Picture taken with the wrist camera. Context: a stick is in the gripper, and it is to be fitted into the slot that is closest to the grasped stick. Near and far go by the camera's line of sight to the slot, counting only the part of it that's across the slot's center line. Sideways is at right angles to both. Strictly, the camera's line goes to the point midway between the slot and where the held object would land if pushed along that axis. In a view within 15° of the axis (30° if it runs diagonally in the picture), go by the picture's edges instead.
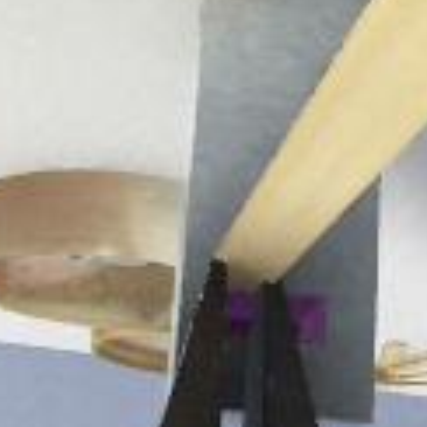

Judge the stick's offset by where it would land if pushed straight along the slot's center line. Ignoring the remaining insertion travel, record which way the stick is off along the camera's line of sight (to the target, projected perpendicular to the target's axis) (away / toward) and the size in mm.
Away, 1.0 mm
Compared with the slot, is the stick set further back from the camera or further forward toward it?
Further back
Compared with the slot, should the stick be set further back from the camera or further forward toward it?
Further forward
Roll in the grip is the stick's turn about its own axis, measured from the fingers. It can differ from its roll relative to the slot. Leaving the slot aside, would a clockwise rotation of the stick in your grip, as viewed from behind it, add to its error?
Yes
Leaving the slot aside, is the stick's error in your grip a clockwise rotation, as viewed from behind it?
Yes
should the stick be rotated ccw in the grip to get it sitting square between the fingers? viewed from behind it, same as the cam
yes
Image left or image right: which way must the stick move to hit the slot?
Image right
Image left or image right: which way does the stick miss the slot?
Image left
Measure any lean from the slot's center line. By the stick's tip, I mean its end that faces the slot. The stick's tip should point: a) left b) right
b
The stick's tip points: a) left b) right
a
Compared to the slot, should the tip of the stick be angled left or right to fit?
Right.
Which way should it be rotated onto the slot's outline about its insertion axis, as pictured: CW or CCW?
CCW
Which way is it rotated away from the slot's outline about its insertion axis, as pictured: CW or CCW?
CW
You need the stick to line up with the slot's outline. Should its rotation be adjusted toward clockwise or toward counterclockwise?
It should be adjusted toward counterclockwise.
